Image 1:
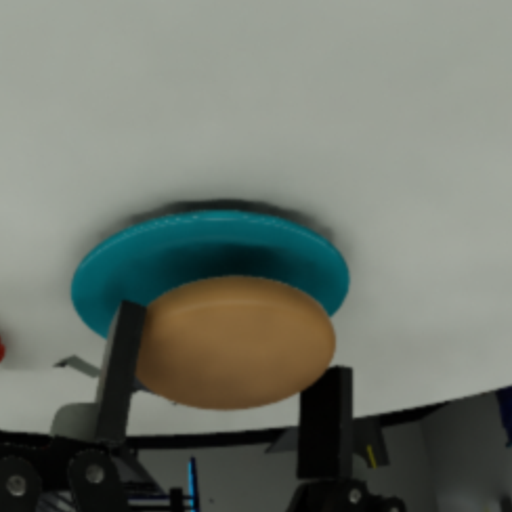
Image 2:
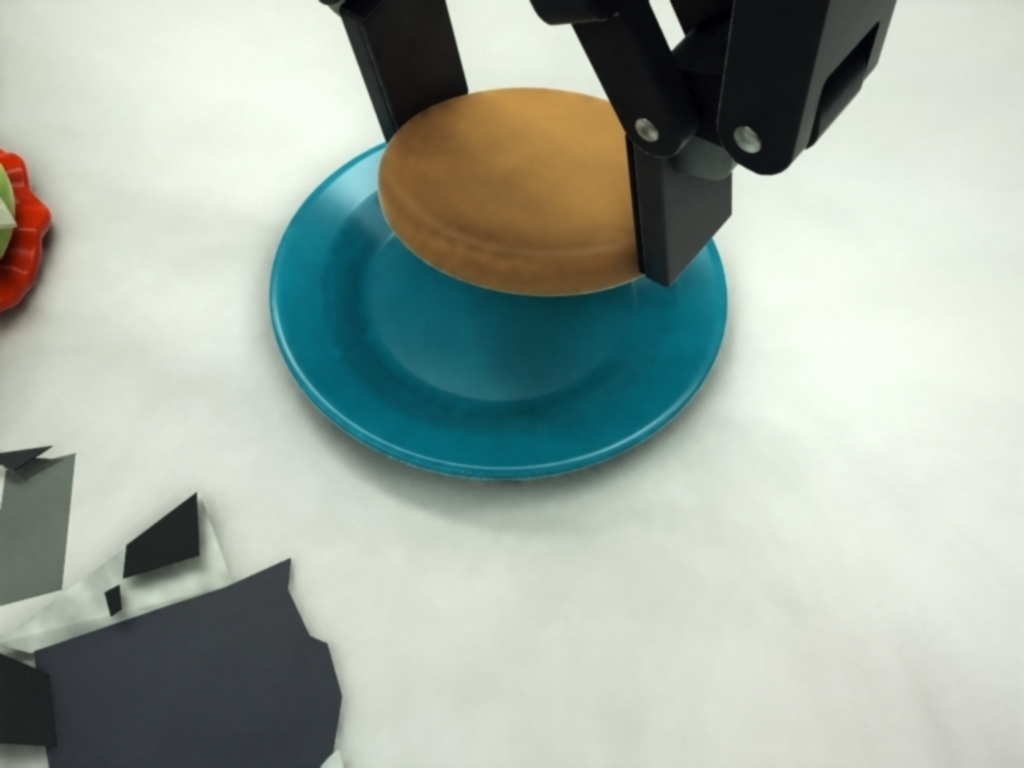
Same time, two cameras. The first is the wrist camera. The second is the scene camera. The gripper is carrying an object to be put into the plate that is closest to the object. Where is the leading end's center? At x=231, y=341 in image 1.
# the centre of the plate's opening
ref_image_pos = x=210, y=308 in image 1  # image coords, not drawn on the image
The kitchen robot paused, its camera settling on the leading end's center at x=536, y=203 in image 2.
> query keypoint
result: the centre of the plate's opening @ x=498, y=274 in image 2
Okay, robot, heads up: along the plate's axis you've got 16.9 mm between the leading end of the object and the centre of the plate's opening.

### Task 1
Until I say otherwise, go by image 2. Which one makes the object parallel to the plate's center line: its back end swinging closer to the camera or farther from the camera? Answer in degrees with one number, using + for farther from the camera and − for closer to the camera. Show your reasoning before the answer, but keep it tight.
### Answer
Leading end at x=536, y=203
10 mm back along its center line: x=539, y=162
If it were straight, that would be at x=538, y=168
The difference has a component of 7.0 px farther from the camera
At about 3.51 px/mm, that's 7.0 / 3.51 = 2.0 mm
Its back end leans asin(2.0 / 10) = 12° that way, so its leading end points closer to the camera
So: -12
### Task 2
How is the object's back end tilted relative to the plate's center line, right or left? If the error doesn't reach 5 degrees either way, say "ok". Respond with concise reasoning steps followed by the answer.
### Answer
Leading end at x=536, y=203
10 mm back along its center line: x=539, y=162
If it were straight, that would be at x=538, y=168
The difference has a component of 0.6 px right
At about 4.91 px/mm, that's 0.6 / 4.91 = 0.1 mm
Its back end leans asin(0.1 / 10) = 1° that way, so its leading end points left
So: ok
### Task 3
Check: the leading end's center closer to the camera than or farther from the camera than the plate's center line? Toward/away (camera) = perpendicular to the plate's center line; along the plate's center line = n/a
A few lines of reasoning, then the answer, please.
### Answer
Image 2: leading end at x=536, y=203, plate at x=498, y=274
Image 1: leading end at x=231, y=341, plate at x=210, y=308
Let g be the gap along the axis, d the offset away from image 2's camera, and s the offset to the right in image 2
s ≈ 7.3 mm
In image 2 it looks 15.3 mm out along the axis: 0.64 g + 0.77 d - 0.02 s = 15.3
In image 1 it looks 11.3 mm out along the axis: 0.88 g - 0.47 d - 0.1 s = 11.3
Solving: g = 16.9 mm, d = 6.0 mm
So: farther
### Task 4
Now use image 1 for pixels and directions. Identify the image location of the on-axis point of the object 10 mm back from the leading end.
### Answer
x=233, y=367
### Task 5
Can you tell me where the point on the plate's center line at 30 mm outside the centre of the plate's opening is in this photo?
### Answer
x=216, y=388
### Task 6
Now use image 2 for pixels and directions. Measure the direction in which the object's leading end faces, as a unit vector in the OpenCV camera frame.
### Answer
[-0.05, 0.71, 0.70]
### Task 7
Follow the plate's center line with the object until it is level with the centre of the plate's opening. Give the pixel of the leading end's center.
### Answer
x=532, y=256
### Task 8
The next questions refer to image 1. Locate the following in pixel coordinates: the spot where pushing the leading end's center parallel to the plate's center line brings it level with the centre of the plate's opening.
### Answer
x=227, y=297
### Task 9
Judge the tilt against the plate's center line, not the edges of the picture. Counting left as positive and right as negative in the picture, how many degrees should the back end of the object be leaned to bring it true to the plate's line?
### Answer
-2°
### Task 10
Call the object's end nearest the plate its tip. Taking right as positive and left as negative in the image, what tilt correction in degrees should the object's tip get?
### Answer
-2°
